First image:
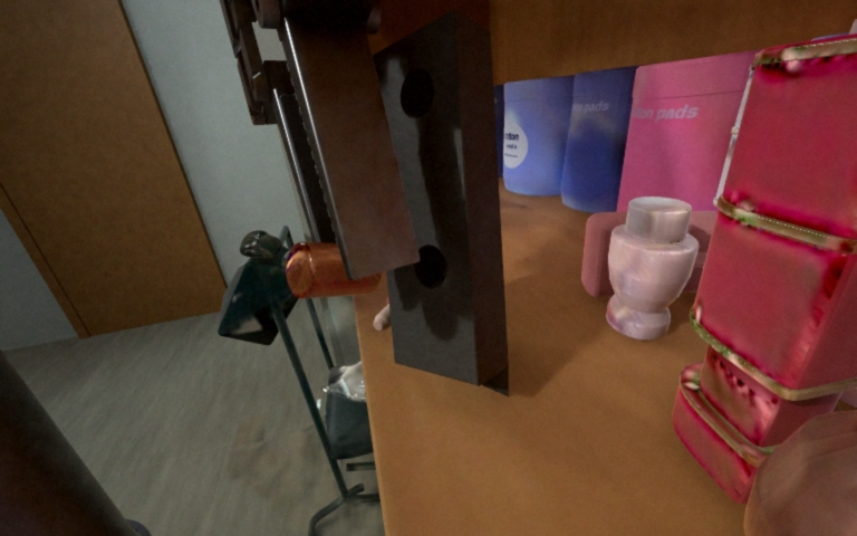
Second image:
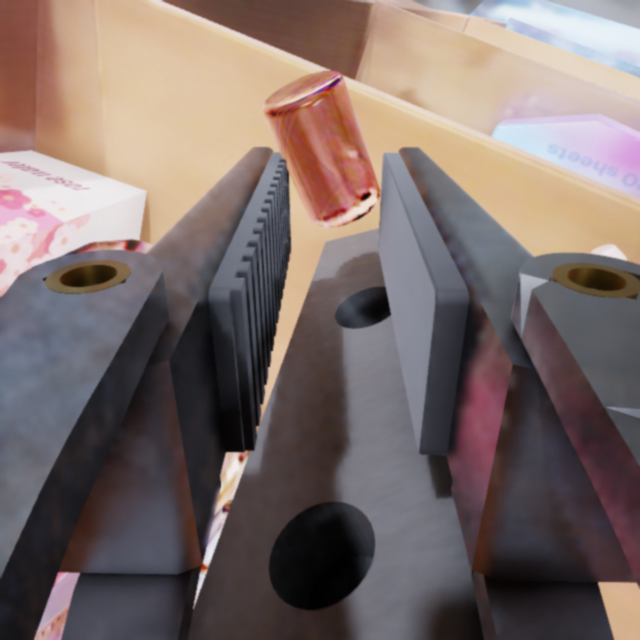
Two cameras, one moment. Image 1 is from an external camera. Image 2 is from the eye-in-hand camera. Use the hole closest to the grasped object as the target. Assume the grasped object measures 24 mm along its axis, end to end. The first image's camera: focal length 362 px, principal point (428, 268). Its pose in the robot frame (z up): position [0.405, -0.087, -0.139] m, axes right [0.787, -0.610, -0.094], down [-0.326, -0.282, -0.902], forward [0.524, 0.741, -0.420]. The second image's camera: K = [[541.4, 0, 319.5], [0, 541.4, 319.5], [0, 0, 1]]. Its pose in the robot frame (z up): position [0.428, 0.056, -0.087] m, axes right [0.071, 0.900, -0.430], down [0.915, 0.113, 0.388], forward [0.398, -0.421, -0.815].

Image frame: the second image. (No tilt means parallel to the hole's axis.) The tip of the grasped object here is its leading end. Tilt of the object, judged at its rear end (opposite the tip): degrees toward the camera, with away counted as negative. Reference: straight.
8°

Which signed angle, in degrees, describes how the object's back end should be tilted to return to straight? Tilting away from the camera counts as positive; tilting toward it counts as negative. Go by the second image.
+8°

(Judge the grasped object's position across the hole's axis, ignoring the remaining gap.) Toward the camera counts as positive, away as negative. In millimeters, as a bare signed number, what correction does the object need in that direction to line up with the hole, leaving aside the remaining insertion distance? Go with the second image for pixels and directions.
-3.5

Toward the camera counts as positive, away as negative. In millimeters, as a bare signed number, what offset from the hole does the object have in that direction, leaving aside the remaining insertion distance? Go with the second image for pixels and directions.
3.5
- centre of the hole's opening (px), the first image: (429, 266)
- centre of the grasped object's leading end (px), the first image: (368, 269)
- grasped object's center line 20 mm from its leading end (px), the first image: (312, 270)
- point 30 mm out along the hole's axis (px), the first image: (367, 279)
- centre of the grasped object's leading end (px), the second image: (345, 206)
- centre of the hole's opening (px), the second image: (367, 306)
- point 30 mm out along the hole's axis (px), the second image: (323, 189)
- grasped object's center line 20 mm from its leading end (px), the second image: (309, 113)
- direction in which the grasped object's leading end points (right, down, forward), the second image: [0.35, 0.71, 0.61]
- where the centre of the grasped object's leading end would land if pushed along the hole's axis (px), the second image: (382, 309)
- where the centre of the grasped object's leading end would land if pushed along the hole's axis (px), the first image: (421, 260)
